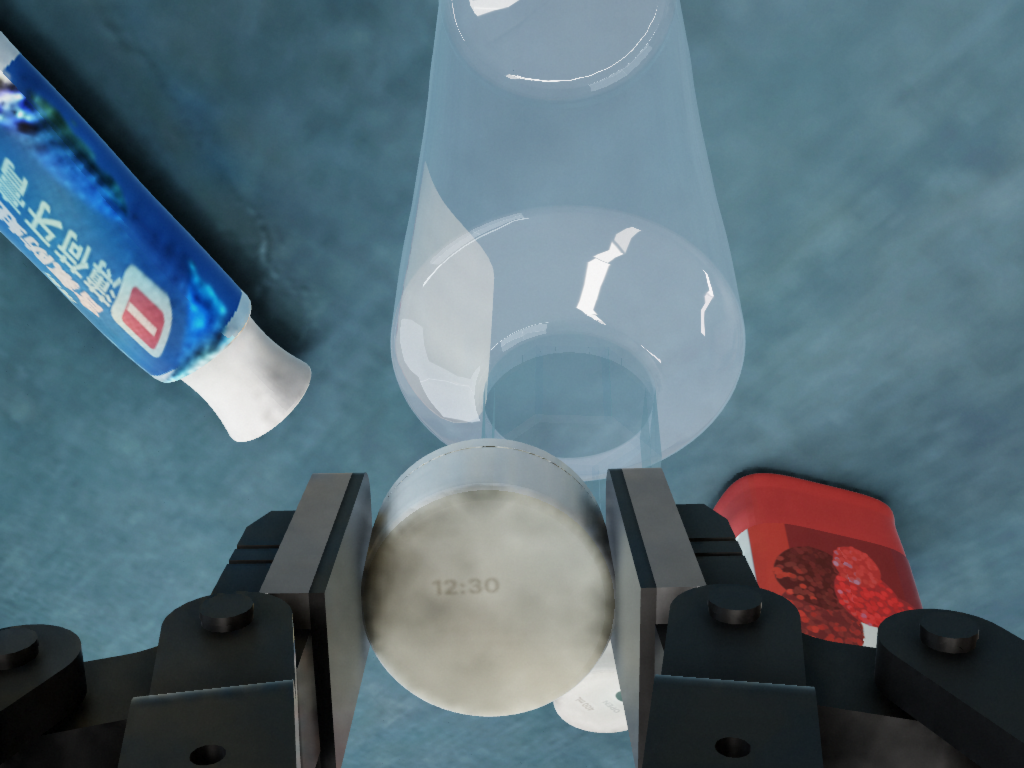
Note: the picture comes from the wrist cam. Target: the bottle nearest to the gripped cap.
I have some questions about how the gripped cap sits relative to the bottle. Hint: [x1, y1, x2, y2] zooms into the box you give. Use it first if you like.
[150, 258, 660, 768]
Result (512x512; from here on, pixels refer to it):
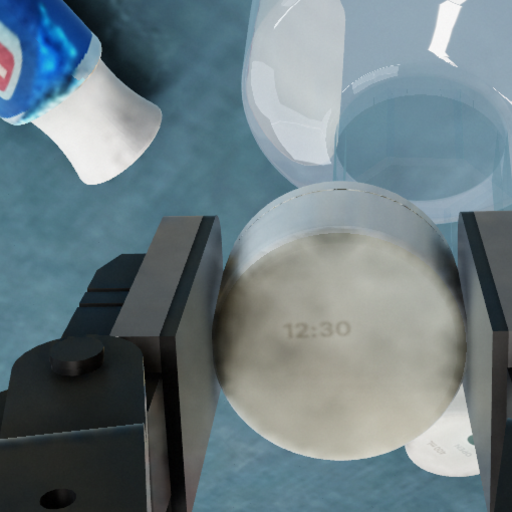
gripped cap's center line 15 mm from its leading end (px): [339, 342]
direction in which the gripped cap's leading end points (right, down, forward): [0.00, -0.30, 0.95]
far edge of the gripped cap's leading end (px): [341, 395]
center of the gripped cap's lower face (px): [341, 290]

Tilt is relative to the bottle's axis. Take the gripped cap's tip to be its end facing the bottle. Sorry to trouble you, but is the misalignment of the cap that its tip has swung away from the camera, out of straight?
Yes

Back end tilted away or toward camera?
toward

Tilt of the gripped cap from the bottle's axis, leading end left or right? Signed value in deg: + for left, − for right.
1
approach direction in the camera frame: [0.03, -0.65, 0.76]
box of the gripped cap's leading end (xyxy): [224, 179, 459, 394]
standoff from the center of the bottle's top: 9 mm
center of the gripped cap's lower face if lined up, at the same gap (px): [422, 274]
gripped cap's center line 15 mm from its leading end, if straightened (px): [336, 381]
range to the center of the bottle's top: 17.1 cm
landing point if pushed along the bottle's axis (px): [344, 240]
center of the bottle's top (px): [421, 223]

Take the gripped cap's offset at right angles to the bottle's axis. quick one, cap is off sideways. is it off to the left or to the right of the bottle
to the left

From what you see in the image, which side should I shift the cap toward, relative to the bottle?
The right

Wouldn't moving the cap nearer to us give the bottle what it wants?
Yes
